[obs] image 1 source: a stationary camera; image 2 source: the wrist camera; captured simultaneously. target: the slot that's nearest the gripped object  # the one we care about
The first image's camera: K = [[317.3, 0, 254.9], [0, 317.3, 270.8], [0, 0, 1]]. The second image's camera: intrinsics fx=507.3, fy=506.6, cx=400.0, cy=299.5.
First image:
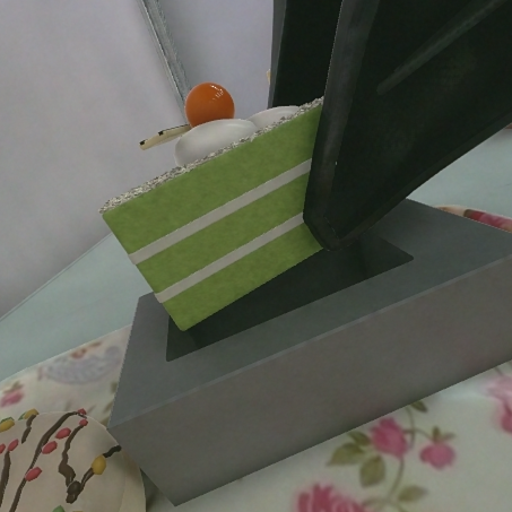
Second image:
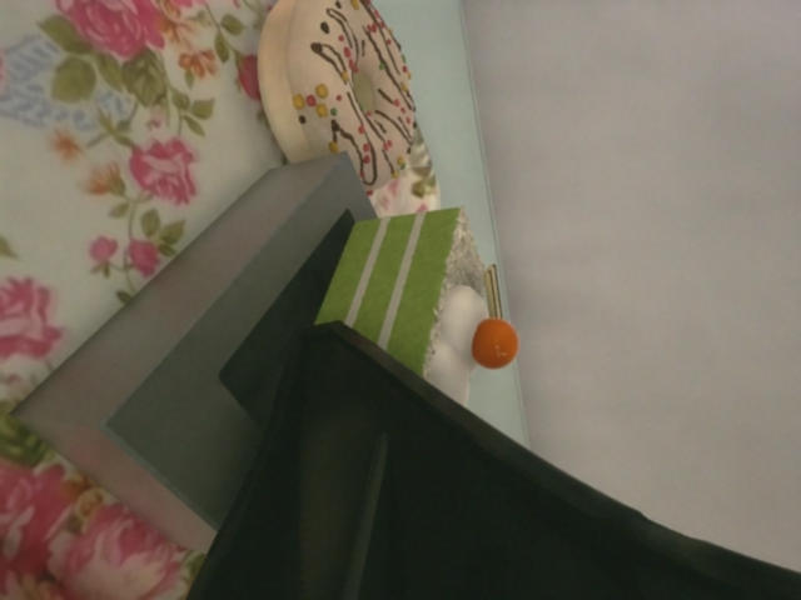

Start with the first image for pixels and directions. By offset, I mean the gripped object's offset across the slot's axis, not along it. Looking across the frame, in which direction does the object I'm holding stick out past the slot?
To the right.

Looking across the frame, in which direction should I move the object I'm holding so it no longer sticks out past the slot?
To the left.

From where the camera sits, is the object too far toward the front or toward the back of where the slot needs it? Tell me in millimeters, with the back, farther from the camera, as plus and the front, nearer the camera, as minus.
+5.1 mm

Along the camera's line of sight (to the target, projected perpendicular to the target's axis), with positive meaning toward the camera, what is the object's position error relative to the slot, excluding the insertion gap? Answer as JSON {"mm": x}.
{"mm": -5.1}

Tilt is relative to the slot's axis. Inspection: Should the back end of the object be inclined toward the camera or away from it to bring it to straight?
The back end should be inclined 4° toward the camera.

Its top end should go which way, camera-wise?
Toward the camera.

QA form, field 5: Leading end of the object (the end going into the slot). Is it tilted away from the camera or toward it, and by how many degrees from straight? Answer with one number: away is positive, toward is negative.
-4°

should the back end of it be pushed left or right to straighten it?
right

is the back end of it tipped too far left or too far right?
left

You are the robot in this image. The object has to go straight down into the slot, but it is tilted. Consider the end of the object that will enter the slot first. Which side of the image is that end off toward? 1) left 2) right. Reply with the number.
2

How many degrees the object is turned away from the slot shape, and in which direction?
10° counterclockwise

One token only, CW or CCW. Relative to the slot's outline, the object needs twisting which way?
CW
